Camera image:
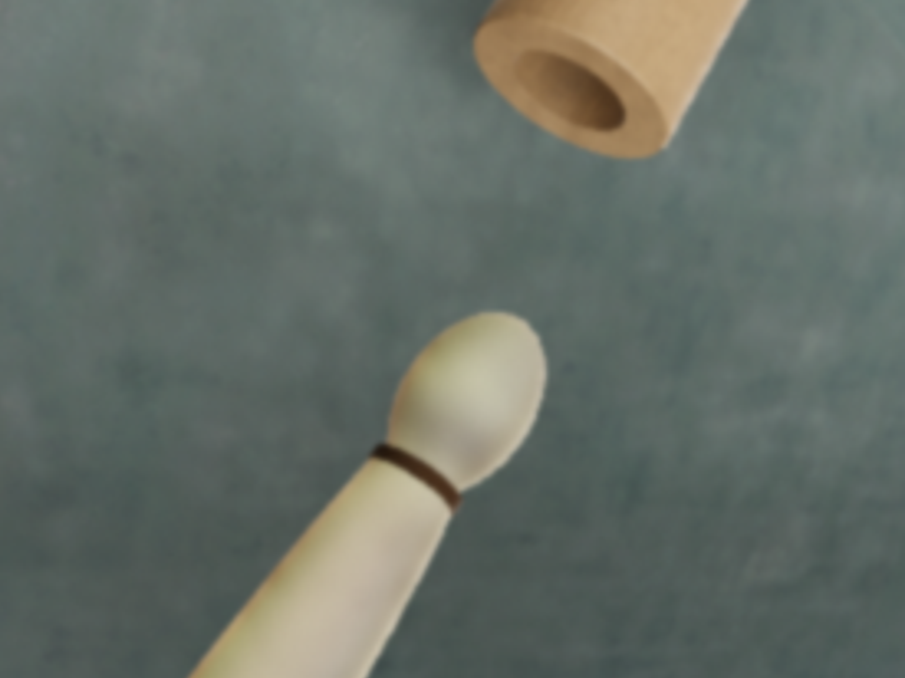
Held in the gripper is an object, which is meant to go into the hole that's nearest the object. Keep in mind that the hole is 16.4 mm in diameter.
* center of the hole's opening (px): [568, 91]
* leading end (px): [520, 322]
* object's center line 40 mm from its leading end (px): [326, 611]
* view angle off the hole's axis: 64°
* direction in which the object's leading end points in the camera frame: [0.52, -0.73, 0.44]
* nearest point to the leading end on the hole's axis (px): [440, 304]
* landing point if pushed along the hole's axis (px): [650, 96]
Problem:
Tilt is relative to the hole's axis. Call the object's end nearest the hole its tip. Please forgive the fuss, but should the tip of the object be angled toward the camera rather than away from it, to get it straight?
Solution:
Yes
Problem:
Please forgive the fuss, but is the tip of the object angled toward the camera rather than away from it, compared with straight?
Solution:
No
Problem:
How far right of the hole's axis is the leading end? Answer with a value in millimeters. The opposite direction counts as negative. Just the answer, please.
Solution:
9.2
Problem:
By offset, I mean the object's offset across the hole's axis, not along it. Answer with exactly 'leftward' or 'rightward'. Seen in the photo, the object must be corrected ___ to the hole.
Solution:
leftward
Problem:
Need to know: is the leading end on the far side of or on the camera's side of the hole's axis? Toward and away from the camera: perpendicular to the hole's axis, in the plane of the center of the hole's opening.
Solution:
camera's side
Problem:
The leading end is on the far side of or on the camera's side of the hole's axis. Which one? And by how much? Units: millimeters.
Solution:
camera's side, 10.2 mm
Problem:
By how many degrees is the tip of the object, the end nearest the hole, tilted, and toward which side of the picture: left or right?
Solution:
3° to the right
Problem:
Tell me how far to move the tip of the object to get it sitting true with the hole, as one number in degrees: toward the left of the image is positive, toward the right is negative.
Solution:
3°
